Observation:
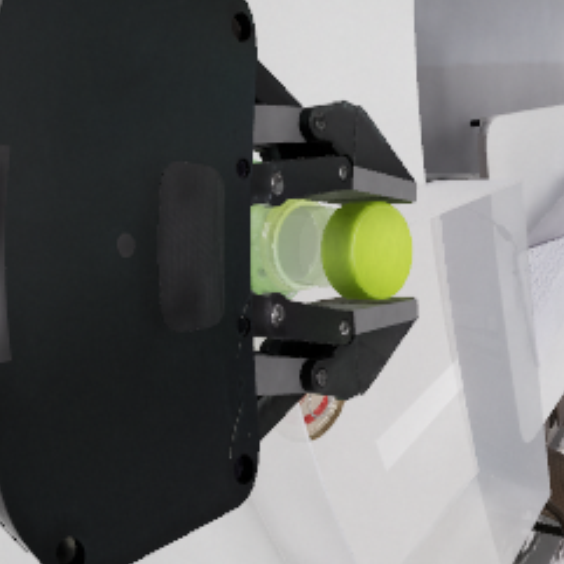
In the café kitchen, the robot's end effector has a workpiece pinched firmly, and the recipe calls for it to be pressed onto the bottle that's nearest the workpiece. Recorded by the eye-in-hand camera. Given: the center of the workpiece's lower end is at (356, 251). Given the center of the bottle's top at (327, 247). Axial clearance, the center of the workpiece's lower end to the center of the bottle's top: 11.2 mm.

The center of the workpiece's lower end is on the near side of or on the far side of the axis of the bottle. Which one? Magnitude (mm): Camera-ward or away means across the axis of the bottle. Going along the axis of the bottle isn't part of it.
1.9 mm to the far side
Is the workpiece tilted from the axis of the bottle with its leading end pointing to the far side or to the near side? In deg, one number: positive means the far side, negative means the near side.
3
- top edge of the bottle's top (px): (331, 206)
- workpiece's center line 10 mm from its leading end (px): (379, 250)
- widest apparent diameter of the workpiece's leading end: 98 px
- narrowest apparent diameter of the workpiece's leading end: 67 px
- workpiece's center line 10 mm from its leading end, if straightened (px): (380, 253)
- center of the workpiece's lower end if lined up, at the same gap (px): (352, 249)
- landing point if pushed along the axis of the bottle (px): (331, 248)
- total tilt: 5 degrees
